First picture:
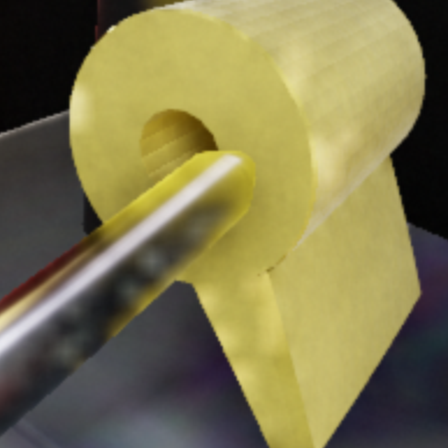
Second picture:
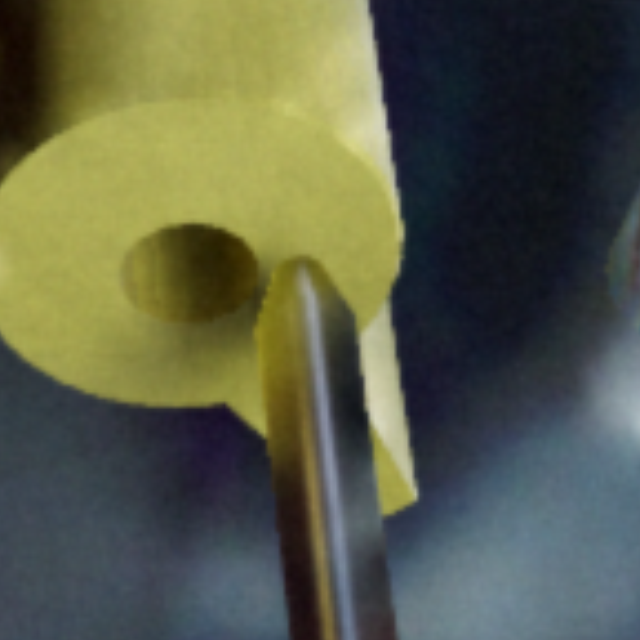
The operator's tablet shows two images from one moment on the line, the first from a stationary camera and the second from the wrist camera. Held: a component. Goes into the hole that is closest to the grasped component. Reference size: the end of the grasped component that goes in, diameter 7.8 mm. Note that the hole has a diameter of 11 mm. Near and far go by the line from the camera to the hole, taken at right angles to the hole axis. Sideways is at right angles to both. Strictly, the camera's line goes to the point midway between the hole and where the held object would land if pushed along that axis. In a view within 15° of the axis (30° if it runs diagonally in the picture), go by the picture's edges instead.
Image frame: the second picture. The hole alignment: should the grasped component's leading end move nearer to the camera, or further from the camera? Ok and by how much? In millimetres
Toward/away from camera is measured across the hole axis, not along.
Further, 0.3 mm
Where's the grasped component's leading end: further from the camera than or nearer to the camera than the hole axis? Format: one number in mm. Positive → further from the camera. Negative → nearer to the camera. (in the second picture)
-0.3
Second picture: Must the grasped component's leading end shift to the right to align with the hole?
No
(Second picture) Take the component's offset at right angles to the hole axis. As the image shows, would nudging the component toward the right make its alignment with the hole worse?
Yes
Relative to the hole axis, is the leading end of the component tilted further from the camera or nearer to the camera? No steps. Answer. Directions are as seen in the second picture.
Nearer
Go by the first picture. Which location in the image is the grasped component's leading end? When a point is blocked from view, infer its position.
(240, 168)
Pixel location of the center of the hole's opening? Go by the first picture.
(178, 155)
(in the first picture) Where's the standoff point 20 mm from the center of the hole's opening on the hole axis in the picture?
(66, 217)
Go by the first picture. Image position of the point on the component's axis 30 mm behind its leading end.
(62, 316)
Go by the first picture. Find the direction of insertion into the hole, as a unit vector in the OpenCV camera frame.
[0.64, -0.34, 0.69]
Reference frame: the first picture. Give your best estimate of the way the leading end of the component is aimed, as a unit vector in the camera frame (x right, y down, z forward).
[0.62, -0.42, 0.66]
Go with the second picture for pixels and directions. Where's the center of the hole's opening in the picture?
(189, 275)
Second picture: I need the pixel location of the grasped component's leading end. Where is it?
(298, 272)
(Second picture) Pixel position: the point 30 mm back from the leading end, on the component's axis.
(342, 632)
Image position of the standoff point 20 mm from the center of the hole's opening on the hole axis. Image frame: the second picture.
(209, 497)
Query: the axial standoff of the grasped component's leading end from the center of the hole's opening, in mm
1.2 mm
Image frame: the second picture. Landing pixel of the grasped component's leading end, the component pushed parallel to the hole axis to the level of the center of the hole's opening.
(297, 260)
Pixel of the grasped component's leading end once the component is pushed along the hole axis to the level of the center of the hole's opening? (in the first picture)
(244, 164)
